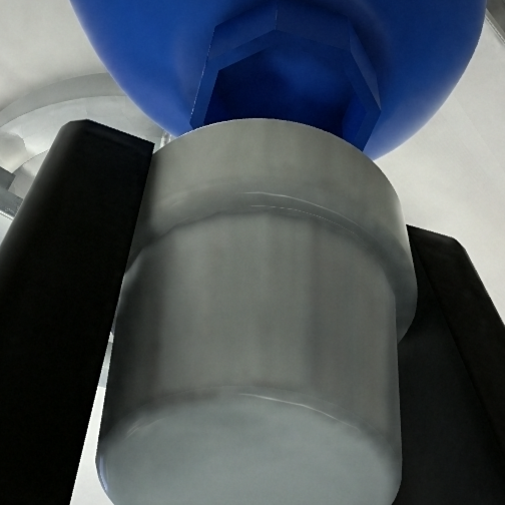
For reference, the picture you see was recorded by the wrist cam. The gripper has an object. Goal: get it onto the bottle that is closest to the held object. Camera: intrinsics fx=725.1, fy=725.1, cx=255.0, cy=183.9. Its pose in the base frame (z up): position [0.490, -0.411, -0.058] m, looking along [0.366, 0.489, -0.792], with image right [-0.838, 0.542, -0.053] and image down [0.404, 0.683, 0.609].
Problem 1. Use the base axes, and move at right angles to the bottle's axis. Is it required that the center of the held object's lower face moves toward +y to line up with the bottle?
no
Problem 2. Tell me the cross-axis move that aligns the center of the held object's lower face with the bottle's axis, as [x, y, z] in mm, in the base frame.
[-2.5, -0.8, 0.0]
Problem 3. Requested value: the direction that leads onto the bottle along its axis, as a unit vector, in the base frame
[0.00, 0.00, -1.00]
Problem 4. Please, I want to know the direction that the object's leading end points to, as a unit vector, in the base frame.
[0.01, 0.00, -1.00]
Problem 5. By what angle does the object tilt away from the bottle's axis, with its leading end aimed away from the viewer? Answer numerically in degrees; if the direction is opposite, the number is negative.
0
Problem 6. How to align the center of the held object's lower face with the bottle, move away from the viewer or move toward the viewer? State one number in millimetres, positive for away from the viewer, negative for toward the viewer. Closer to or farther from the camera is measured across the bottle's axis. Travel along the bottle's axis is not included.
-2.1
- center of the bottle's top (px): (284, 118)
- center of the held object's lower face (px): (260, 236)
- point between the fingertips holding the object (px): (236, 266)
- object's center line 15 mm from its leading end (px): (251, 375)
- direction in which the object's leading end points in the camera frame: [0.05, -0.60, 0.80]
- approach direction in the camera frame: [0.05, -0.61, 0.79]
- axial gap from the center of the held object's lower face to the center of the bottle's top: 16.2 mm
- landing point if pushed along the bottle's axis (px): (267, 134)
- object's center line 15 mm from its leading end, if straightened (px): (250, 376)
